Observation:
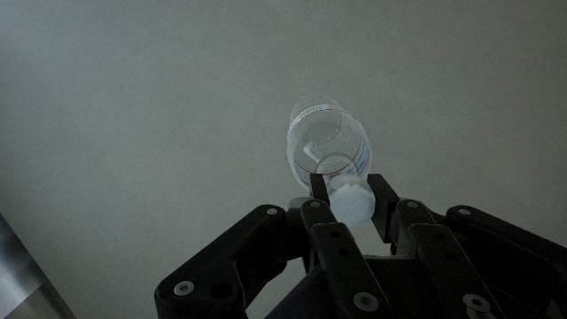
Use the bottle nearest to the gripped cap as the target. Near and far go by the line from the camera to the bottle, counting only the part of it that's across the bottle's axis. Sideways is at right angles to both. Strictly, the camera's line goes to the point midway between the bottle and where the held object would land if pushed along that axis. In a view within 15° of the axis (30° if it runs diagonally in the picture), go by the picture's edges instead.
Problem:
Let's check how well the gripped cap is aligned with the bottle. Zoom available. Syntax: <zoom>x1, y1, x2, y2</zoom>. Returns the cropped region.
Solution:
<zoom>300, 150, 400, 250</zoom>
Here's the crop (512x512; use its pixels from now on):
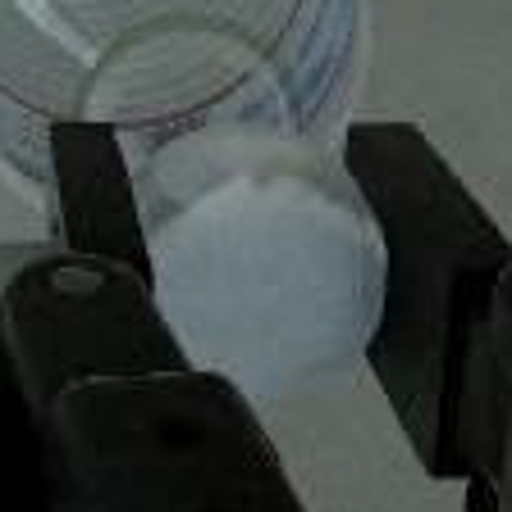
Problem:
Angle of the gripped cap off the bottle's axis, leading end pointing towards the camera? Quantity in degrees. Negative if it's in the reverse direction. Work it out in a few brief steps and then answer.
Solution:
Leading end at (234, 242)
10 mm back along its center line: (253, 286)
If it were straight, that would be at (251, 285)
The difference has a component of 1.7 px away from the camera
At about 8.75 px/mm, that's 1.7 / 8.75 = 0.2 mm
Its rear end leans asin(0.2 / 10) = 1° that way, so its leading end points towards the camera
Answer: 1
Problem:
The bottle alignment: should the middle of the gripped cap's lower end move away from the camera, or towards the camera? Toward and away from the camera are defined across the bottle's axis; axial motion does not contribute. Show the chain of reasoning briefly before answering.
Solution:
Leading end at (234, 242), bottle at (198, 157)
Gap along the axis ≈ 9.3 mm
Pushed straight on, it lands at (220, 206)
Its miss has a component of 53.9 px away from the camera
Scale that way ≈ 8.04 px/mm
Offset = 53.9 / 8.04 = 6.7 mm
Answer: Towards
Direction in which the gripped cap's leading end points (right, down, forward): [0.02, -0.33, 0.94]
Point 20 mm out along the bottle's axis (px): (228, 234)
